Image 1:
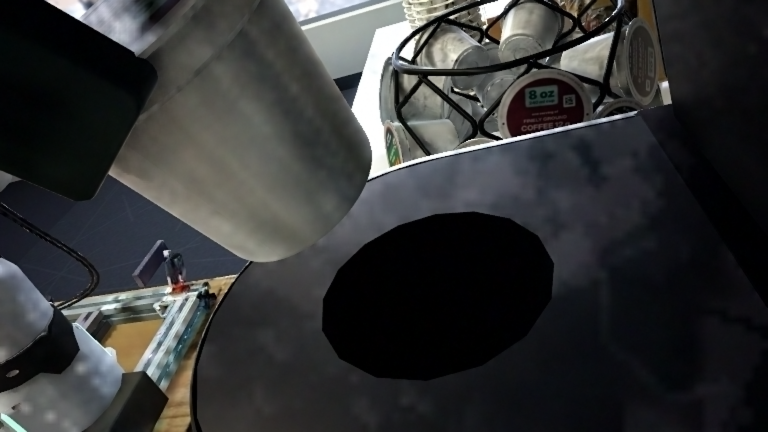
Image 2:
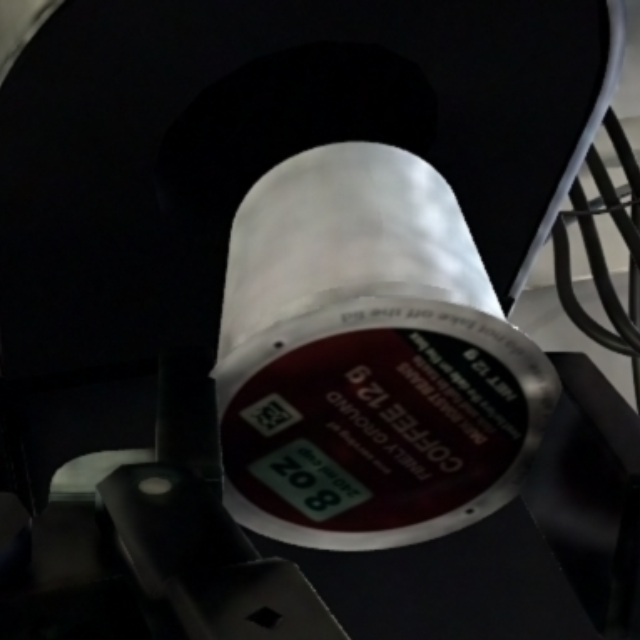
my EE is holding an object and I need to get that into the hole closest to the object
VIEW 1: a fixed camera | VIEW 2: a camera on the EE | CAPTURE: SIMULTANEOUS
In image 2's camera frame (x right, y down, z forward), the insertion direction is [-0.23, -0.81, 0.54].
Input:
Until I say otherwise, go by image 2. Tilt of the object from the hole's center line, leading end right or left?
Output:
Right

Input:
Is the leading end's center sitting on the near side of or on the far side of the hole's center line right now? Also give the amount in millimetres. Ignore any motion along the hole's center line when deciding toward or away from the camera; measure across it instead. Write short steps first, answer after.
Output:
Image 2: leading end at [342, 228], hole at [296, 153]
Image 1: leading end at [301, 193], hole at [431, 283]
Let g be the gap along the axis, d the offset away from image 2's camera, and s the offset to the right in image 2
s ≈ 2.9 mm
In image 2 it looks 13.8 mm out along the axis: 0.78 g + 0.63 d = 13.8
In image 1 it looks -19.6 mm across the axis (right is positive): 0.99 d - 0.14 s = -19.6
Solving: g = 33.4 mm, d = -19.4 mm
Answer: 19.4 mm to the near side

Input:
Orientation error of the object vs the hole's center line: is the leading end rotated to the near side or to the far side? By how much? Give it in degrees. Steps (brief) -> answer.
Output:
If it were straight, the object would be seen about 55° from end-on
It's seen about 39° from end-on
Its rear end leans 55 - 39 = 16° to the near side, so its leading end points to the far side
Answer: 16° to the far side
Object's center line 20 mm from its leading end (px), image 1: [236, 125]
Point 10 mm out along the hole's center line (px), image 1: [421, 251]
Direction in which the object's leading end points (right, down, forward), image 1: [0.49, 0.58, 0.65]
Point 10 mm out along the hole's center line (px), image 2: [311, 193]
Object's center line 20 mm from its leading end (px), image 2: [354, 312]
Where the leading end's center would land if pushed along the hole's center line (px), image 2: [286, 82]
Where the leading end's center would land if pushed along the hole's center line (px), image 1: [353, 307]
